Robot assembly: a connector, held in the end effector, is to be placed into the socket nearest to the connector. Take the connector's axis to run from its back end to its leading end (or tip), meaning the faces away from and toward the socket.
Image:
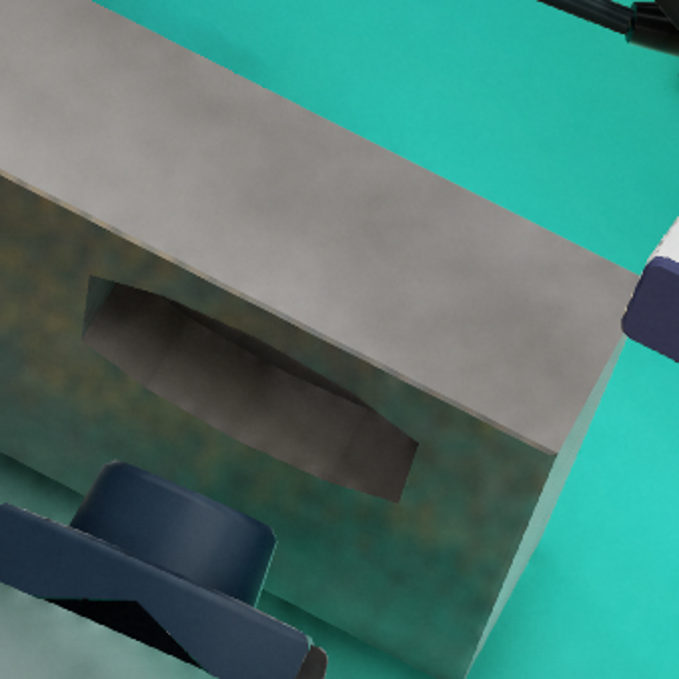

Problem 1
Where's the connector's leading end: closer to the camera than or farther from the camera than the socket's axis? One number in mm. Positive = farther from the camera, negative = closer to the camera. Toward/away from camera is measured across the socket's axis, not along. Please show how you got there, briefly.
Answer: Leading end at [194, 494], socket at [245, 390]
Gap along the axis ≈ 17.9 mm
Pushed straight in, it lands at [250, 399]
Its miss has a component of 6.1 px farther from the camera
Scale that way ≈ 2.8 px/mm
Offset = 6.1 / 2.8 = 2.2 mm
So: 2.2
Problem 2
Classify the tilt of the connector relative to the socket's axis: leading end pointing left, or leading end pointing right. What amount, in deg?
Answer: left, 7 degrees
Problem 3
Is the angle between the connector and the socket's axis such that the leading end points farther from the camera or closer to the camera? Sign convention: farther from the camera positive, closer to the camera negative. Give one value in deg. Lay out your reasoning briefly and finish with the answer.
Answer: If it were straight, the connector would be seen about 67° from end-on
It's seen about 88° from end-on
Its back end leans 88 - 67 = 21° farther from the camera, so its leading end points closer to the camera
So: -21
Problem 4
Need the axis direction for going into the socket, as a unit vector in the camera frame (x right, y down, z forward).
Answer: [0.47, -0.79, 0.38]
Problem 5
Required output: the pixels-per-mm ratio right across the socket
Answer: 6.7
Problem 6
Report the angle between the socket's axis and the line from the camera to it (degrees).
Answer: 65 degrees
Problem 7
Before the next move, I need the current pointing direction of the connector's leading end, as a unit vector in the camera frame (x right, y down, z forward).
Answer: [0.40, -0.91, 0.02]
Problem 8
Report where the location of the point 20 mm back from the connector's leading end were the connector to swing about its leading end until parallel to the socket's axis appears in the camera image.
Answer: [131, 602]
